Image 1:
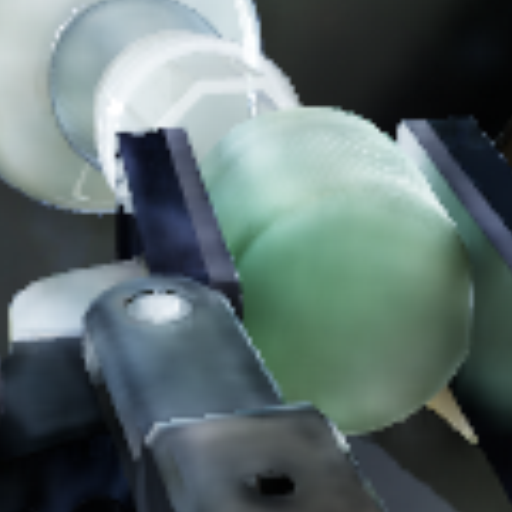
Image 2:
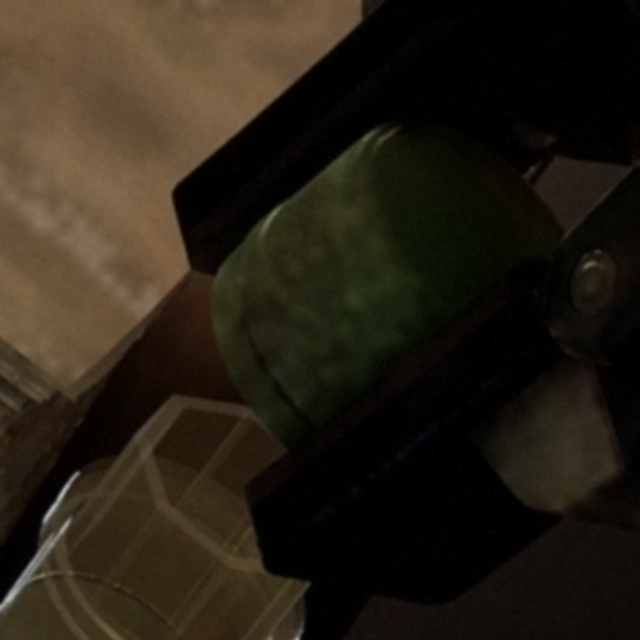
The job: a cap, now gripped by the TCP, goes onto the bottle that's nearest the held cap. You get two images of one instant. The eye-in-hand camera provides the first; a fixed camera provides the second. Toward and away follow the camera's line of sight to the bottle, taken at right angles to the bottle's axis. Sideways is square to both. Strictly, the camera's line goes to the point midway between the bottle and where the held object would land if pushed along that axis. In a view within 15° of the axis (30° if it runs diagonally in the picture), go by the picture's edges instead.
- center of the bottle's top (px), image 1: (232, 166)
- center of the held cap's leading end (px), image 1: (300, 220)
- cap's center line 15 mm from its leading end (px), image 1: (334, 289)
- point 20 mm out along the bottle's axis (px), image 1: (292, 219)
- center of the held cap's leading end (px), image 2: (325, 367)
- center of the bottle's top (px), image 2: (241, 486)
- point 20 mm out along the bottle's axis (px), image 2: (357, 334)
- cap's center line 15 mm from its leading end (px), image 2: (440, 271)
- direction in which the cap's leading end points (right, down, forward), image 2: [-0.61, 0.53, 0.59]
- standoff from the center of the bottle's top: 12.2 mm
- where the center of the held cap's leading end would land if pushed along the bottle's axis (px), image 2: (256, 458)
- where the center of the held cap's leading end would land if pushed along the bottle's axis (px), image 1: (263, 188)

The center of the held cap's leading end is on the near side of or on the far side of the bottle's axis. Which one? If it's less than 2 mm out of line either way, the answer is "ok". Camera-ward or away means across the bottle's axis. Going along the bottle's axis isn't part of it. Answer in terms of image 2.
far side

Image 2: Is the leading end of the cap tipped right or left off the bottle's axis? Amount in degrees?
10° left

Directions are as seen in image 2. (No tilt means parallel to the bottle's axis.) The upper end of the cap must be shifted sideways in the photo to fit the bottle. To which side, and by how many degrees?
Left, 10°

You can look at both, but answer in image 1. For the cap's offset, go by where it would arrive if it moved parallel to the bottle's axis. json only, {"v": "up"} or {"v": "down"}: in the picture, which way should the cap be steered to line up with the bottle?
{"v": "up"}

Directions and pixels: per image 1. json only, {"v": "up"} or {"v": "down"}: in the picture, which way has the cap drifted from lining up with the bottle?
{"v": "down"}
